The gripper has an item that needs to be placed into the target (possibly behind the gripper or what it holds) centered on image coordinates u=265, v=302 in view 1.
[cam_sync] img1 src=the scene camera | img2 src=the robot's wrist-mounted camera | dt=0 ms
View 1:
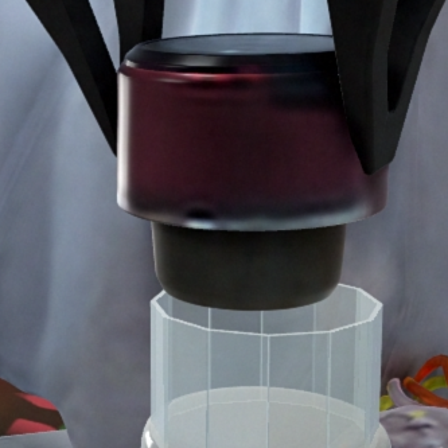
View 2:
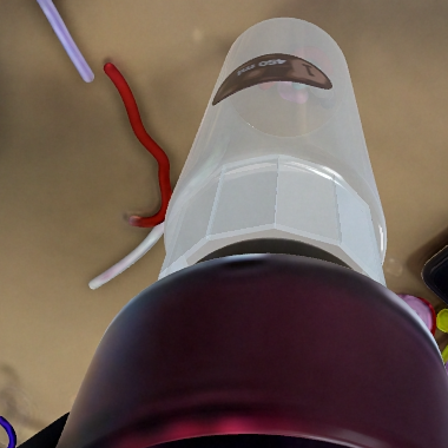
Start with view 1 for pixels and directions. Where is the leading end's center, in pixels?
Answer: (247, 288)
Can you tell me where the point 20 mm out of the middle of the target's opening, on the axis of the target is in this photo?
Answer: (266, 230)
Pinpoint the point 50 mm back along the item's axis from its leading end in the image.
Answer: (249, 101)
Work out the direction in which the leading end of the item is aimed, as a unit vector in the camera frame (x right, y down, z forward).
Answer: [0.02, 0.98, 0.21]
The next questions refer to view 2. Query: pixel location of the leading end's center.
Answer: (274, 316)
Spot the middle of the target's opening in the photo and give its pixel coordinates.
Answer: (270, 329)
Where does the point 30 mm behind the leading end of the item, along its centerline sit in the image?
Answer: (268, 416)
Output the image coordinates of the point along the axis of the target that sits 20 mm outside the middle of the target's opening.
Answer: (267, 388)
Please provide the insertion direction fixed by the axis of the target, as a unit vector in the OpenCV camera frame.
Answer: [0.02, -0.53, 0.85]
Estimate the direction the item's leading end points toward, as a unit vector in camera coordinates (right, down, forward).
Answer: [0.02, -0.52, 0.85]
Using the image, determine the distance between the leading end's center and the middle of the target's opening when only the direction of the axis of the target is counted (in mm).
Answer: 6 mm
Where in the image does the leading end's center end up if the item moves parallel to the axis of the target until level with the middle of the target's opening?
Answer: (274, 301)
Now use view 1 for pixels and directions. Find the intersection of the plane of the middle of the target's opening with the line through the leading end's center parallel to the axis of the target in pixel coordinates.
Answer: (246, 309)
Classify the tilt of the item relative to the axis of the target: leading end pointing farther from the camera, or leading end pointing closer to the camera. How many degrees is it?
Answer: Farther, 0.4°
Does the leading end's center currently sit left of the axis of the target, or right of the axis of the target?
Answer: Left
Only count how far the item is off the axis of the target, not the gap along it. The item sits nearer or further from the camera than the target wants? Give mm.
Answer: Nearer, 8 mm.
